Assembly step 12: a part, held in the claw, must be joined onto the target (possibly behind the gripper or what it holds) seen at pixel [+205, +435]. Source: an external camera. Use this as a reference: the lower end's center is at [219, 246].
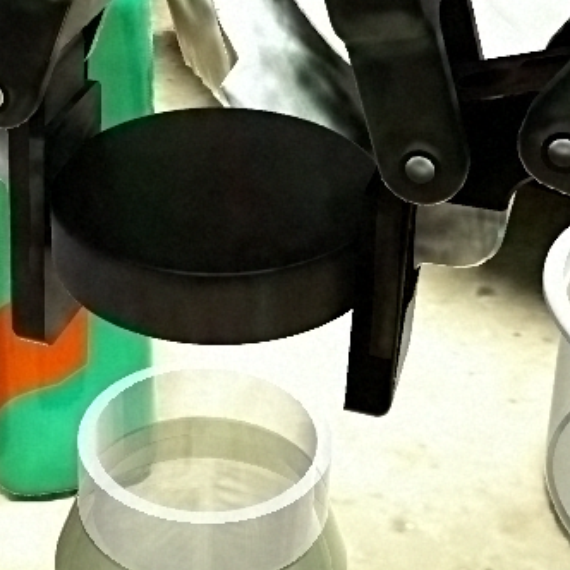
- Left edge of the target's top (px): [76, 431]
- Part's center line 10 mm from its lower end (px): [220, 189]
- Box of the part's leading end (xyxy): [53, 165, 385, 347]
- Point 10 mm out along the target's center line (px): [207, 383]
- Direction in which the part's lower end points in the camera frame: [-0.02, 0.90, 0.43]
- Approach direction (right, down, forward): [-0.04, 0.91, 0.41]
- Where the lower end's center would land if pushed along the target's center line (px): [213, 425]
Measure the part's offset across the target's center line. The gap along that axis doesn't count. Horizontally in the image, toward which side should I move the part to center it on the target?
The left.
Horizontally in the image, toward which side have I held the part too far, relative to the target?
The right.
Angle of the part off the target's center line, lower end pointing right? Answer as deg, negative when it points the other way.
1
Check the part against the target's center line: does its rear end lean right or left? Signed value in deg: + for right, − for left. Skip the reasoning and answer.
-1
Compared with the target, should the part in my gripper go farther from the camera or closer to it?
It should go closer to the camera.
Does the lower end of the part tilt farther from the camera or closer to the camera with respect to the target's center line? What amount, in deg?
1° farther
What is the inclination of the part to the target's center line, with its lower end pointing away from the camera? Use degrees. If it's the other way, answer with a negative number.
1
